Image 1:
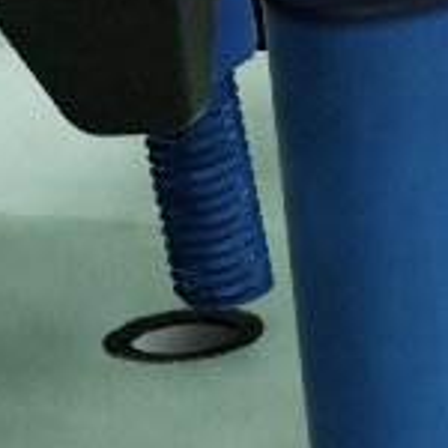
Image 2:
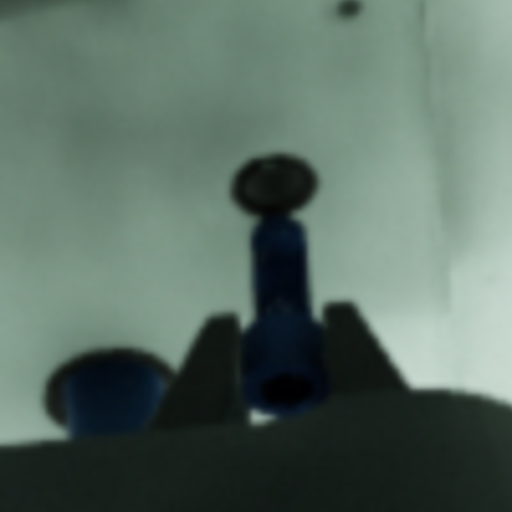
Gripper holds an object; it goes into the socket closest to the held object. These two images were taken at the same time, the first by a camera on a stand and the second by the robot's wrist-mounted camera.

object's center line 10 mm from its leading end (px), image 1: [202, 173]
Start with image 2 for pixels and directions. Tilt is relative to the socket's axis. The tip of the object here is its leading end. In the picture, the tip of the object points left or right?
right
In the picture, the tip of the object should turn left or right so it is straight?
left
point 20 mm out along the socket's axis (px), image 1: [156, 93]
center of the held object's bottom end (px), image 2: [278, 232]
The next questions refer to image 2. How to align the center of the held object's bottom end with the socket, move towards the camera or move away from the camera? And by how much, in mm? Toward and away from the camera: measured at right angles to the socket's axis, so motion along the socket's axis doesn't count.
towards, 4.7 mm
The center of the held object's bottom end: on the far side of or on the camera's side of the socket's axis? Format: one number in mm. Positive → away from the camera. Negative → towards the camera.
4.7
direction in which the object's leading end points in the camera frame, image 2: [0.00, -0.58, 0.81]
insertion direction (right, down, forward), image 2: [-0.13, -0.57, 0.81]
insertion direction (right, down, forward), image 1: [0.11, 0.94, 0.31]
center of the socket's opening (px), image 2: [274, 186]
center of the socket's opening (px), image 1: [183, 334]
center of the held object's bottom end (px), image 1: [224, 288]
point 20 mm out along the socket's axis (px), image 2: [300, 289]
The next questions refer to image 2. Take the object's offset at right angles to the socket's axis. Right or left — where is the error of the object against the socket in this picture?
Left
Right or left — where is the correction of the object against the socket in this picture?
Right
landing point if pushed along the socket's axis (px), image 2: [272, 210]
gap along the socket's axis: 4.5 mm
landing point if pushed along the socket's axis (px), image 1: [230, 342]
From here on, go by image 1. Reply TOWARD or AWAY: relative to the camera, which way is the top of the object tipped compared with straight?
TOWARD
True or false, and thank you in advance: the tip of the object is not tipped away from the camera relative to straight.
False
